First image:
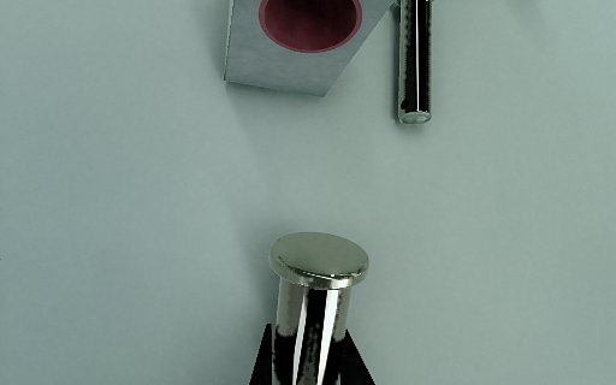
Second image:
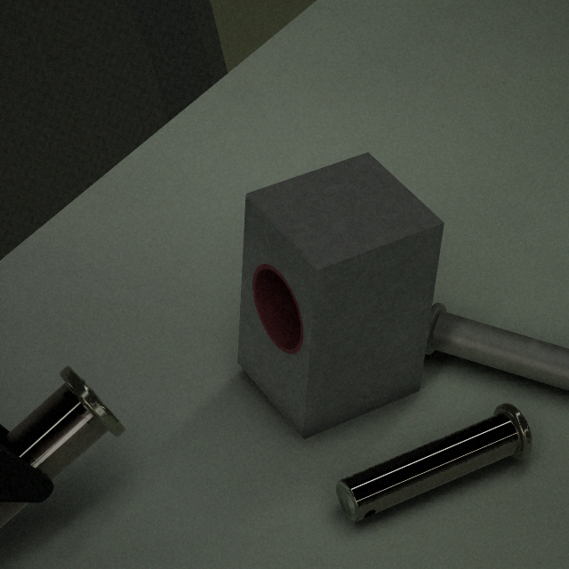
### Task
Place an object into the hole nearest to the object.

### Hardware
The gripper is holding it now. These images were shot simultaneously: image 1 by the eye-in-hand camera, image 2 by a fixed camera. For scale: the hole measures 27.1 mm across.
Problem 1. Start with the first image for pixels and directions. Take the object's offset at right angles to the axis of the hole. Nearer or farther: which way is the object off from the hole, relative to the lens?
Farther

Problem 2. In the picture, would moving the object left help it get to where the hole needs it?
Yes

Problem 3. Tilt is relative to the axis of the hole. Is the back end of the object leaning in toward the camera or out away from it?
away

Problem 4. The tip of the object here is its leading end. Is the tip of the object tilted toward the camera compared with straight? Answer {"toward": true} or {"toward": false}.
{"toward": true}

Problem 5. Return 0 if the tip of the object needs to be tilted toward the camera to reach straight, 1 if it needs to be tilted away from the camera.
1

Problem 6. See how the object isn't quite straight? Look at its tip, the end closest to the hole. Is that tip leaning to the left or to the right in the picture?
Right

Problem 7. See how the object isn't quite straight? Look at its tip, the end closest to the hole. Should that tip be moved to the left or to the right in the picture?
Left

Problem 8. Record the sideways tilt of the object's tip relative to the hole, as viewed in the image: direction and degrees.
Right, 6°
